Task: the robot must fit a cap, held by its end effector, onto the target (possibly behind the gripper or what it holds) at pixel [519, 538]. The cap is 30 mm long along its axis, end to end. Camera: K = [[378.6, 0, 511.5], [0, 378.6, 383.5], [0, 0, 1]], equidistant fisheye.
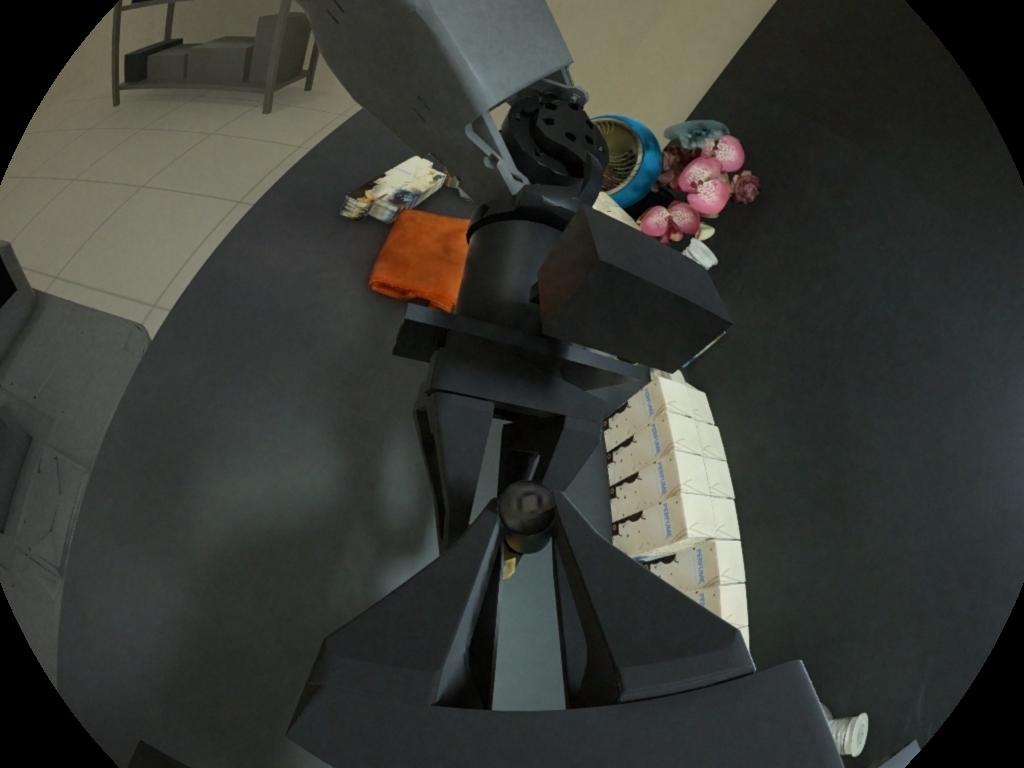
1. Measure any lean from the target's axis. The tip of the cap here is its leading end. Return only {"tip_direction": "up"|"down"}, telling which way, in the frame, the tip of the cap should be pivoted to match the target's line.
{"tip_direction": "up"}
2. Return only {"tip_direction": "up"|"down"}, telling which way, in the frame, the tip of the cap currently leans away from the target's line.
{"tip_direction": "down"}
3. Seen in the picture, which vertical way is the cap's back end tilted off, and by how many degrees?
Up, 12°
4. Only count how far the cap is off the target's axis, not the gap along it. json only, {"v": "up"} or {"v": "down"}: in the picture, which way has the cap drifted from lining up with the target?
{"v": "up"}
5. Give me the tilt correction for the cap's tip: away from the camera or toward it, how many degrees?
Toward the camera, 24°
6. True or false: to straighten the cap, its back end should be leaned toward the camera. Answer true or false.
false
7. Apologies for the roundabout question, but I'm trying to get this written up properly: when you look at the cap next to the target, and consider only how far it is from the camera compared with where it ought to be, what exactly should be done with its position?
Move it closer to the camera
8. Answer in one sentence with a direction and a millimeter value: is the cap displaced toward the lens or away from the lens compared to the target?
It is displaced 1.7 mm away from the lens.
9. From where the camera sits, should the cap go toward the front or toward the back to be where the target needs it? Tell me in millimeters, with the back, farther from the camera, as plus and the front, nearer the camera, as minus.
-1.7 mm
